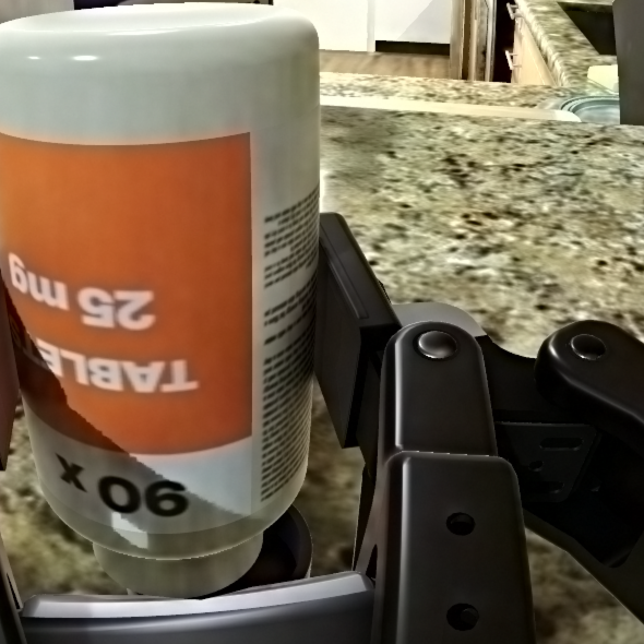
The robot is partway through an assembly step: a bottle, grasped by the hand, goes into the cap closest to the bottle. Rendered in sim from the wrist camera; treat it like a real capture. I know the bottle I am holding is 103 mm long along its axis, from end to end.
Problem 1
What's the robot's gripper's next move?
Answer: Swing the bottle's top 5° to the near side, pivoting on its lower end. Move the bottle 7.8 mm right. Then guide it straight in.
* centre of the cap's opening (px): [216, 543]
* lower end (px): [177, 534]
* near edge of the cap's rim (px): [222, 612]
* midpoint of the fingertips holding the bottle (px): [159, 261]
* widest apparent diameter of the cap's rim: 169 px
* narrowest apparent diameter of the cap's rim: 128 px
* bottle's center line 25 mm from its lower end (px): [171, 447]
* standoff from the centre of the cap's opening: 4.2 mm
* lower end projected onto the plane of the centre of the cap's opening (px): [178, 546]
